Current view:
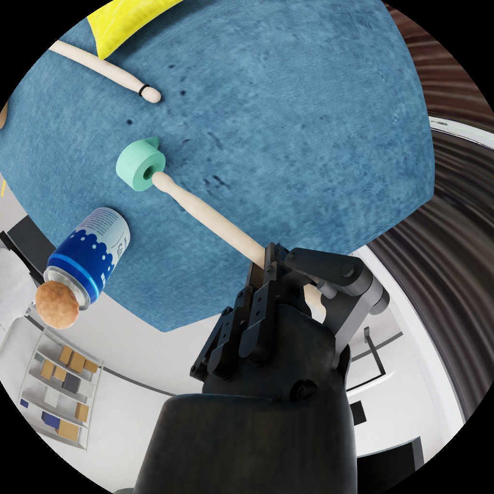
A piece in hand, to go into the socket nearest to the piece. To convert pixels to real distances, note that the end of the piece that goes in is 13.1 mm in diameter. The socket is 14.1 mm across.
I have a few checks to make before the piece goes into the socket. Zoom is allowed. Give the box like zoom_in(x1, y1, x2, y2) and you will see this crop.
zoom_in(110, 140, 210, 240)
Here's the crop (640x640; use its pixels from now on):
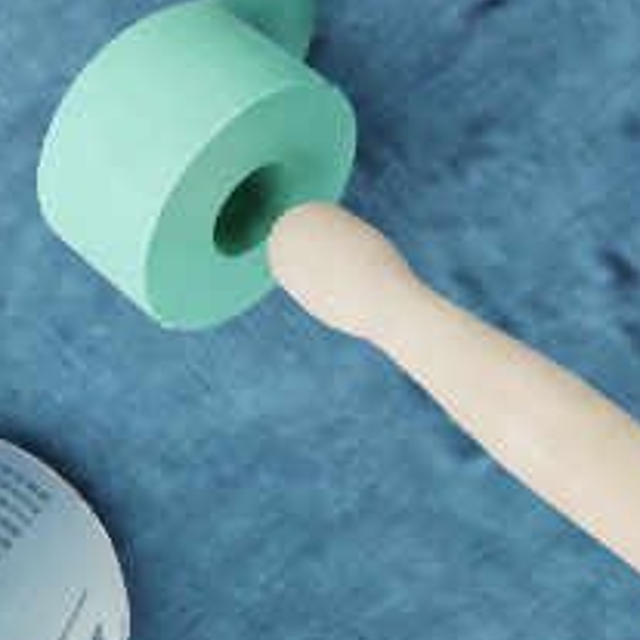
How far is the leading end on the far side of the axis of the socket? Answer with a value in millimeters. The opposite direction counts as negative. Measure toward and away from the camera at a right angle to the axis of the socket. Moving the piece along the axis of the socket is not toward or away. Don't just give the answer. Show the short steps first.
Leading end at (281, 223), socket at (254, 209)
Gap along the axis ≈ 3.7 mm
Pushed straight in, it lands at (262, 209)
Its miss has a component of 6.0 px further from the camera
Scale that way ≈ 3.97 px/mm
Offset = 6.0 / 3.97 = 1.5 mm
Final answer: 1.5
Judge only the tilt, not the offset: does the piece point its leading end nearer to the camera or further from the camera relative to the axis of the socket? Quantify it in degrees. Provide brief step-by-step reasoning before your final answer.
If it were straight, the piece would be seen about 59° from end-on
It's seen about 67° from end-on
Its tail end leans 67 - 59 = 8° further from the camera, so its leading end points nearer to the camera
Final answer: Nearer, 8 degrees
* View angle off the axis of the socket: 57 degrees
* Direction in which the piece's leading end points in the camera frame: [-0.78, -0.60, -0.20]
